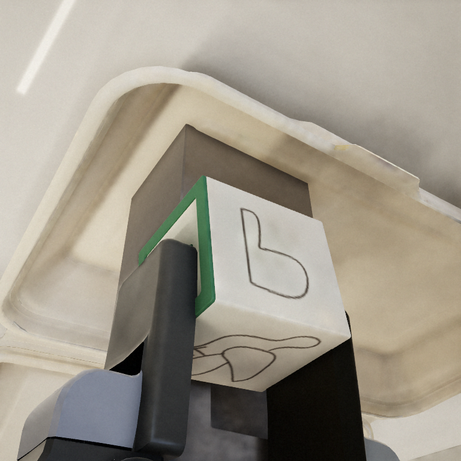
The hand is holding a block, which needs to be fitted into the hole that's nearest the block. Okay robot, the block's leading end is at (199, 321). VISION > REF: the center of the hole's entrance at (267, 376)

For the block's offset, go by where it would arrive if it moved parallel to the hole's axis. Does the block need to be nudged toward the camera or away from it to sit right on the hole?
Away from it
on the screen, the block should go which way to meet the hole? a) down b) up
a
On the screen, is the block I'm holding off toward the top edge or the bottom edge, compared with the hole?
top
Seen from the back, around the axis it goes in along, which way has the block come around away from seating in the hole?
Counterclockwise
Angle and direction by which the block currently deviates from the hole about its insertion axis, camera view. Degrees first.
3.4° counterclockwise
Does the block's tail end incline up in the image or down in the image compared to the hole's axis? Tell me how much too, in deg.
1.3° up
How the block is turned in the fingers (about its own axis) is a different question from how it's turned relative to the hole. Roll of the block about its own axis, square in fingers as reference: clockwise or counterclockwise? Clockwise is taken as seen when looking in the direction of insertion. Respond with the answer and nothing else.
counterclockwise
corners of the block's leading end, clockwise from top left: (138, 252), (250, 285), (262, 393), (132, 369)
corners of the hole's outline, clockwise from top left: (210, 304), (312, 338), (326, 452), (209, 427)
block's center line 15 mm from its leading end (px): (234, 289)
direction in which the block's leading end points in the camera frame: [-0.54, 0.56, 0.63]
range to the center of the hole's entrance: 13.0 cm
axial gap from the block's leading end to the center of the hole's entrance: 3.5 mm
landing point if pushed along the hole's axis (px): (191, 328)
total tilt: 1.3°
